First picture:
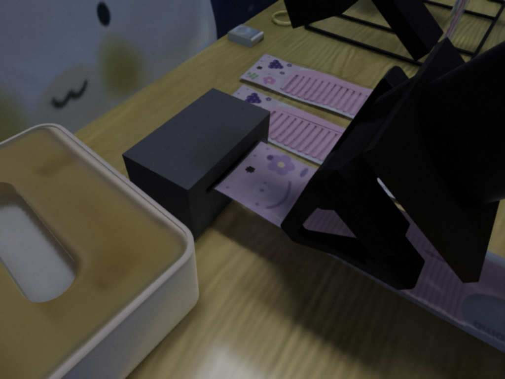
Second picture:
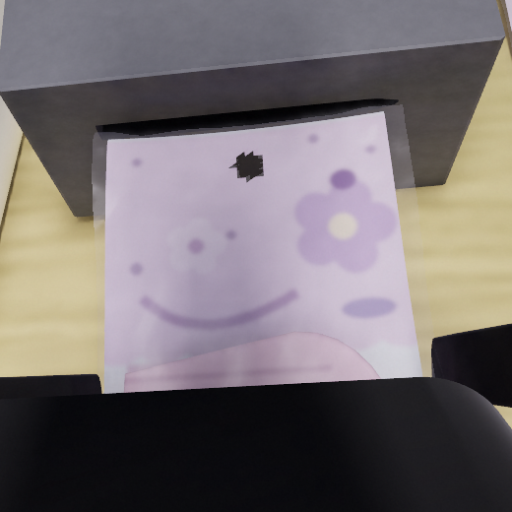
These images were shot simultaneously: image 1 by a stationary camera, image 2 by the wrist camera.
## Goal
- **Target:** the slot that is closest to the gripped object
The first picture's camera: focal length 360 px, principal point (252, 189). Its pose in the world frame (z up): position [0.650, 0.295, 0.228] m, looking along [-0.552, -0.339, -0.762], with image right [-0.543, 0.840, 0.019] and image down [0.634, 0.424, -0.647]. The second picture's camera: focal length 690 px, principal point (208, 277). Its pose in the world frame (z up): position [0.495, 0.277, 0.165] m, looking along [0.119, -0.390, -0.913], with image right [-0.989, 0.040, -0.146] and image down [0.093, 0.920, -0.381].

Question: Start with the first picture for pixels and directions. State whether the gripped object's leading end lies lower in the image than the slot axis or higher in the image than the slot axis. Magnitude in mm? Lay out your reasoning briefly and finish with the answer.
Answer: Leading end at (238, 162), slot at (233, 165)
Gap along the axis ≈ 3.7 mm
Pushed straight in, it lands at (233, 160)
Its miss has a component of 4.5 px toward the top of the picture
Scale that way ≈ 1.39 px/mm
Offset = 4.5 / 1.39 = 3.2 mm
So: higher, 3.2 mm
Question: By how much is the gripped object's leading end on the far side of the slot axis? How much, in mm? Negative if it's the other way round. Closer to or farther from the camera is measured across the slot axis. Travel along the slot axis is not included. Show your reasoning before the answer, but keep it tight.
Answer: The first picture: leading end at (238, 162), slot at (233, 165)
The second picture: leading end at (245, 120), slot at (245, 119)
Let g be the gap along the axis, d the offset away from the first picture's camera, and s the offset downward in the first picture
s ≈ -3.3 mm
In the first picture it looks 1.9 mm out along the axis: 0.91 g + 0.41 d = 1.9
In the second picture it looks 0.1 mm across the axis (right is positive): 0.66 d - 0.75 s = 0.1
Solving: g = 3.7 mm, d = -3.6 mm
So: -3.6
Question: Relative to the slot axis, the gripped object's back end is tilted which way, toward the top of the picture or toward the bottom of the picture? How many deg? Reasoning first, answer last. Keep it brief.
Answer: Leading end at (238, 162)
50 mm back along its center line: (300, 192)
If it were straight, that would be at (300, 192)
The difference has a component of 0.6 px toward the bottom of the picture
At about 1.5 px/mm, that's 0.6 / 1.5 = 0.4 mm
Its back end leans asin(0.4 / 50) = 0° that way
So: 0°
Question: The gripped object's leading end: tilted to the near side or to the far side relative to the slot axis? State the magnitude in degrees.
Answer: near side, 1°
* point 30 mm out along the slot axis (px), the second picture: (254, 242)
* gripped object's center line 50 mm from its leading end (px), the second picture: (264, 350)
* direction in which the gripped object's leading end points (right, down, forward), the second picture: [-0.05, -0.93, 0.37]
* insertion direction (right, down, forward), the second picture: [-0.04, -0.92, 0.39]
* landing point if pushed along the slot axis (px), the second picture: (244, 105)
